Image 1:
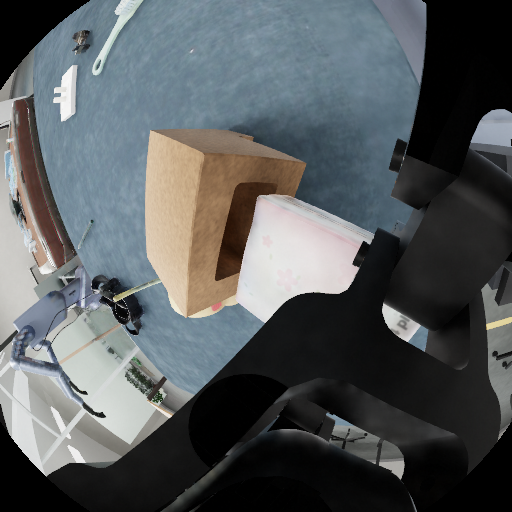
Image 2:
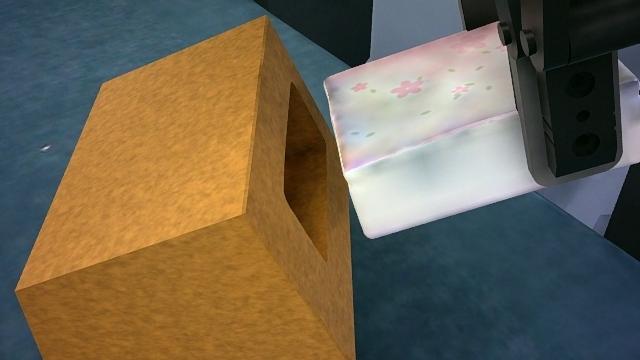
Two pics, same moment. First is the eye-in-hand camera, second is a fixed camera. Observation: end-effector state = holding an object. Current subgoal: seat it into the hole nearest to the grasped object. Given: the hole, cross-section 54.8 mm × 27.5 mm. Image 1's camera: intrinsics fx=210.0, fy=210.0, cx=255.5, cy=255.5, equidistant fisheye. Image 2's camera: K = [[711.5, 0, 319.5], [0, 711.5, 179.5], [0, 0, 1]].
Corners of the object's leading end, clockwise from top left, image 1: (255, 193), (286, 192), (260, 282), (231, 299)
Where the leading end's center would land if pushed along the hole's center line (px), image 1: (243, 235)
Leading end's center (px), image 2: (340, 153)
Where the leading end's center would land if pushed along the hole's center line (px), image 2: (307, 164)

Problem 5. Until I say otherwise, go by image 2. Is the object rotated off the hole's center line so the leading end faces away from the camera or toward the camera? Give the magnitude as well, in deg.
Toward, 9°

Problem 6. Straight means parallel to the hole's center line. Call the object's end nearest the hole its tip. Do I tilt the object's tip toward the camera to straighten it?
No.
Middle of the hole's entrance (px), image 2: (307, 164)
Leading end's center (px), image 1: (258, 247)
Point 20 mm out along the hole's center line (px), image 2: (372, 142)

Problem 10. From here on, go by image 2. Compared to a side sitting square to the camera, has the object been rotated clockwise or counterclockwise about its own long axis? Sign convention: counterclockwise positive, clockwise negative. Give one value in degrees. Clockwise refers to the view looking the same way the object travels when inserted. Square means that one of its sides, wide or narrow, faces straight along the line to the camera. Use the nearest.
33

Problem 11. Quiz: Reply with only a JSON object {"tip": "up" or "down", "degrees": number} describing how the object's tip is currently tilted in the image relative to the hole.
{"tip": "up", "degrees": 2}

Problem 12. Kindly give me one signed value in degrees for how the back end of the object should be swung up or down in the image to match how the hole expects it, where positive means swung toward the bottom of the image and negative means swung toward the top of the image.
-2°
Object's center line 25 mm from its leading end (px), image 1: (304, 273)

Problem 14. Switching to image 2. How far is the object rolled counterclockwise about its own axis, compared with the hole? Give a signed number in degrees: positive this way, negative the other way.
-4

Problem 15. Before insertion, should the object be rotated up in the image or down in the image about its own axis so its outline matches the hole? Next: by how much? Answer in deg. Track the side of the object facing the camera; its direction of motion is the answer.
Down, 4°
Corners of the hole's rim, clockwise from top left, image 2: (289, 75), (326, 141), (327, 265), (282, 196)
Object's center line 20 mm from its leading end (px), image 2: (408, 131)
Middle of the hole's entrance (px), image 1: (244, 234)
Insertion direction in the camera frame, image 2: [-0.91, 0.31, 0.27]

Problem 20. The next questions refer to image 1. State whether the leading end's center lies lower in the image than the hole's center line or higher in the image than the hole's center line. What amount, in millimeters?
Lower, 0.3 mm
